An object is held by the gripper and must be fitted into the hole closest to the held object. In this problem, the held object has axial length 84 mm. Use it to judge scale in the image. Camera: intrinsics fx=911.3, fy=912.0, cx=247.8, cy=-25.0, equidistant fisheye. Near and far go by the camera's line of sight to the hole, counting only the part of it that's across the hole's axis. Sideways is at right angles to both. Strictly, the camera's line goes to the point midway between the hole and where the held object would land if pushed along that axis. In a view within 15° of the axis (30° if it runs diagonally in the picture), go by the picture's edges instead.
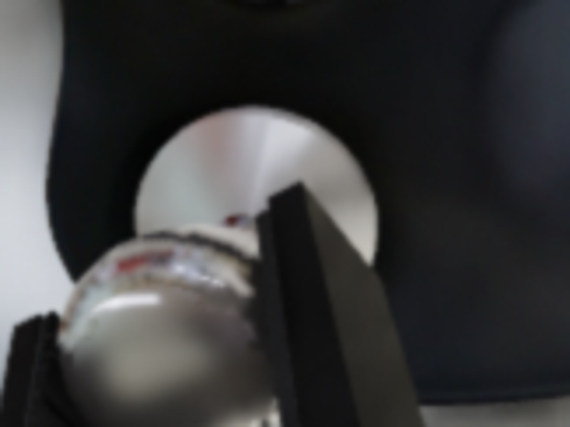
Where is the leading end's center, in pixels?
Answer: (256, 223)
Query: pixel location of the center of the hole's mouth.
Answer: (229, 235)
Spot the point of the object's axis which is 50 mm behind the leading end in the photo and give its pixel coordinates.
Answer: (214, 301)
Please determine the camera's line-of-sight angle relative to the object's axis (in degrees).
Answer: 20.1 degrees
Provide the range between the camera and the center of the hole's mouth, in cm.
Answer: 23.4 cm
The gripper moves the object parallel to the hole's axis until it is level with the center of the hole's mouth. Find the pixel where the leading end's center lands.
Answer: (265, 220)
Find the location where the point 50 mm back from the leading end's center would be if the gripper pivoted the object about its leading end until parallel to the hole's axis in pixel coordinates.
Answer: (186, 251)
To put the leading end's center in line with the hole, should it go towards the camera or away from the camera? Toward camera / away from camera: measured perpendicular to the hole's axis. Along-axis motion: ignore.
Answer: Away
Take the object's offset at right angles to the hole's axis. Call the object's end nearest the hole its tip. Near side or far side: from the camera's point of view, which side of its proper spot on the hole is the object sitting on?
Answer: Near side
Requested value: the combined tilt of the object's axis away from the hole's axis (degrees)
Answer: 12.8 degrees
